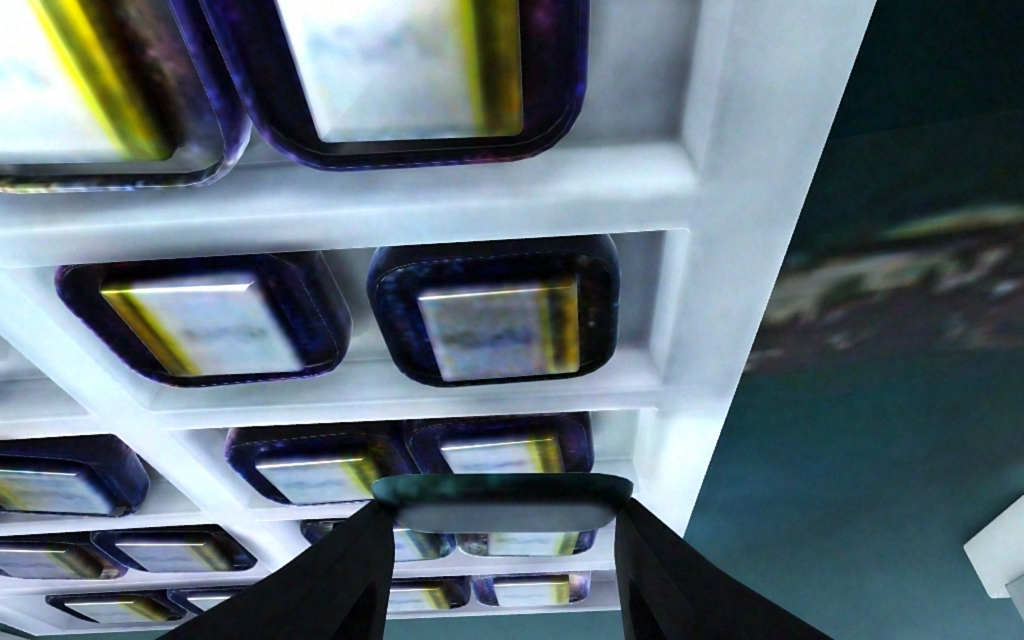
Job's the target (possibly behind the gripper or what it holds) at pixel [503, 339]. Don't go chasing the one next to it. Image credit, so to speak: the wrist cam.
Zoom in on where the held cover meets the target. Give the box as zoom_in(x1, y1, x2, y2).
zoom_in(230, 150, 700, 620)
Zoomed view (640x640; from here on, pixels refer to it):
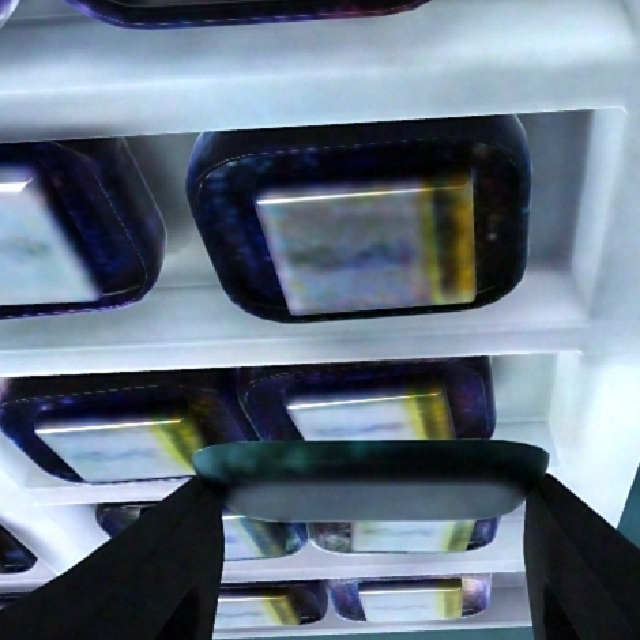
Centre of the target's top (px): [372, 258]
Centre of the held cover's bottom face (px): [372, 473]
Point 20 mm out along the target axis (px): [373, 381]
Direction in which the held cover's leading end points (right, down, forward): [-0.01, -0.88, 0.48]
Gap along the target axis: 23 mm
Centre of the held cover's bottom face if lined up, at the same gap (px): [374, 404]
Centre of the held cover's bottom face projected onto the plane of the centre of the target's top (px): [371, 335]

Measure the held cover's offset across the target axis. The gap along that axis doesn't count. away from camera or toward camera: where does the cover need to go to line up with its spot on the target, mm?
toward camera, 19 mm

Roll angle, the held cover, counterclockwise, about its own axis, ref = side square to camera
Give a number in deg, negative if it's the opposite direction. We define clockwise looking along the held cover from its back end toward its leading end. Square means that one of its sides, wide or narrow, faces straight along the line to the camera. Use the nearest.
+1

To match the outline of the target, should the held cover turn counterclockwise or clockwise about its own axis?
Counterclockwise

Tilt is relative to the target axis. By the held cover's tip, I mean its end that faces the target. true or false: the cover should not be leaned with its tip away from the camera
false

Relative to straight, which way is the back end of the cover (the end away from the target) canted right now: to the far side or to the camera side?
Far side
